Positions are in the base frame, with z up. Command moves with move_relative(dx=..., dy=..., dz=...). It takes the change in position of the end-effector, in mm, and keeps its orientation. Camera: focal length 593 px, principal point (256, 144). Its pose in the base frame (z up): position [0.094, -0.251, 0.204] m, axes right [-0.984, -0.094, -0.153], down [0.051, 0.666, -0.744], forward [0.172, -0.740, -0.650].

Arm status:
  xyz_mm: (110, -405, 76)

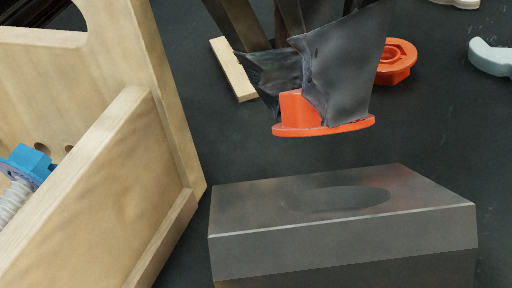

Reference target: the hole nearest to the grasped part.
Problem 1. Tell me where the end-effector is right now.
(110, -405, 76)
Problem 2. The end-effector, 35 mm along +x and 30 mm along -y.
move_relative(dx=35, dy=-30, dz=0)
